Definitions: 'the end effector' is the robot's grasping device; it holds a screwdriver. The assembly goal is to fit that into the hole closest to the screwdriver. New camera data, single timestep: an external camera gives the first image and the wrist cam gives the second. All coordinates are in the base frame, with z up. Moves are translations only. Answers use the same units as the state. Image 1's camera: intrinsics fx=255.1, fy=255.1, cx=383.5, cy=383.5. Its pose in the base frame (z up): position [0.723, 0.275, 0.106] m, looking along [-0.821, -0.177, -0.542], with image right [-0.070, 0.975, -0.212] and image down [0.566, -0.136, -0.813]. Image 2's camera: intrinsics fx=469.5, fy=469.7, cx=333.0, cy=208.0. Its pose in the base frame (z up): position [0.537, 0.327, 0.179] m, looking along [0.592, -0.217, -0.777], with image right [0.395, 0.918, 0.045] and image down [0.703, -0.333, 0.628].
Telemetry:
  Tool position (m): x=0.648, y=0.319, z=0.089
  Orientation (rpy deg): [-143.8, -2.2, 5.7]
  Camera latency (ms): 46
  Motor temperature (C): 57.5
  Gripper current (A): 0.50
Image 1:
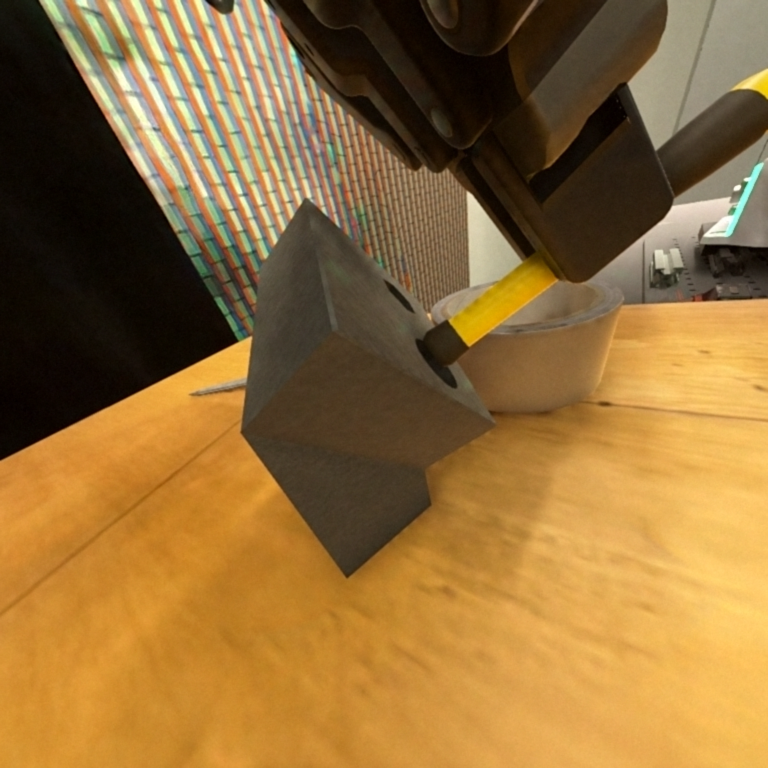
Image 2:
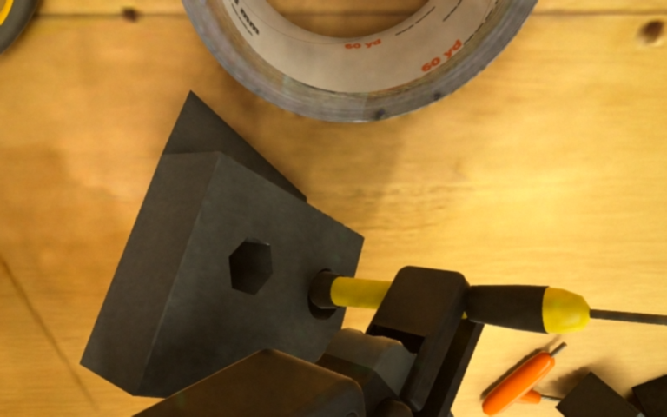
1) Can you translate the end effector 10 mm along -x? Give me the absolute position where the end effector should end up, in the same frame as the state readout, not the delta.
x=0.638, y=0.319, z=0.089
